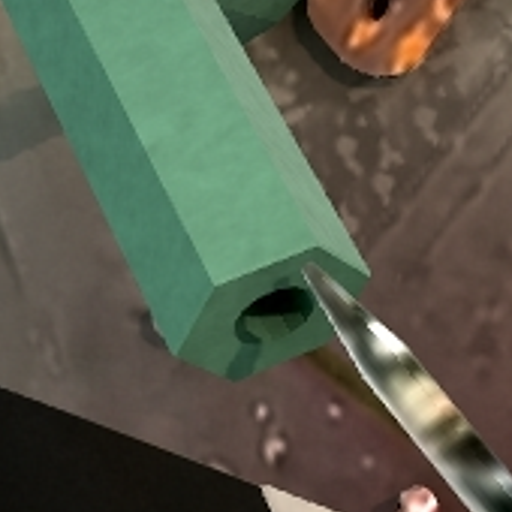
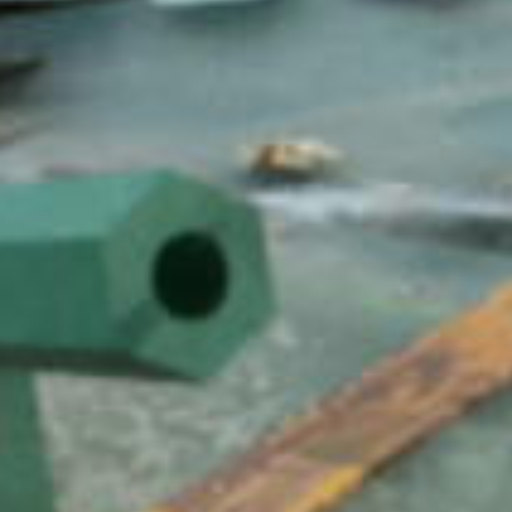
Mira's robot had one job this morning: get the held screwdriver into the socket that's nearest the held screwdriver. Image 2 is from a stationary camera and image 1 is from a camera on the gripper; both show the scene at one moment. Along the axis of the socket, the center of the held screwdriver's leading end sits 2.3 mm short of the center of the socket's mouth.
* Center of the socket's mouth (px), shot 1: (274, 316)
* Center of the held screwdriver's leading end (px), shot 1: (307, 266)
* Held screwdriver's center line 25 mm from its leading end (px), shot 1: (450, 443)
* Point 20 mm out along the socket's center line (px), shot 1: (351, 462)
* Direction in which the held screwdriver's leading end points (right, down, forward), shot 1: [-0.63, -0.69, 0.36]
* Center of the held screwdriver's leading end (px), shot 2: (258, 195)
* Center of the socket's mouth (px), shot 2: (191, 276)
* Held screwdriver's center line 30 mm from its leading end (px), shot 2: (470, 221)
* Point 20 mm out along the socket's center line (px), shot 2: (299, 275)
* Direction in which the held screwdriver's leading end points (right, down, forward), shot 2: [-0.67, -0.12, 0.73]
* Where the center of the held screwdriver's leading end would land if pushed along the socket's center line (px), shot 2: (246, 196)
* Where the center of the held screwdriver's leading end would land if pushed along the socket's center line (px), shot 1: (298, 250)

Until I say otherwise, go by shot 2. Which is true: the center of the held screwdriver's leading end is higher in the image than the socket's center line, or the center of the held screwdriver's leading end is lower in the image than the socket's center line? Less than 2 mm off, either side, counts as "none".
Higher

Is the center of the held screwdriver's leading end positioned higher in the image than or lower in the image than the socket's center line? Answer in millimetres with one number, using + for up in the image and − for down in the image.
8

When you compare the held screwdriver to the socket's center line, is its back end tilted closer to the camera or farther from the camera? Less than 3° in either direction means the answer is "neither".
Farther

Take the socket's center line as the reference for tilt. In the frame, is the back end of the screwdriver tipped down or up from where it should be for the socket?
down

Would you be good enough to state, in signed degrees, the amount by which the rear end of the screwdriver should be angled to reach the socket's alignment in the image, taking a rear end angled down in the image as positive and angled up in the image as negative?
-7°

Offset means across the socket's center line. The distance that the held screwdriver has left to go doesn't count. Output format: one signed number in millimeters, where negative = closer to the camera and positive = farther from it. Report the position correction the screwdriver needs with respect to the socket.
-7

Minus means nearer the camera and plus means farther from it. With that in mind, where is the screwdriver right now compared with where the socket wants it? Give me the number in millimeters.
+7 mm

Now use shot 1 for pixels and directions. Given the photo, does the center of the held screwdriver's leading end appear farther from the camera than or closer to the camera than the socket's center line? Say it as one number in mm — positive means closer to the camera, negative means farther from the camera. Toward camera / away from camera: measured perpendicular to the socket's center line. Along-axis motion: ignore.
10
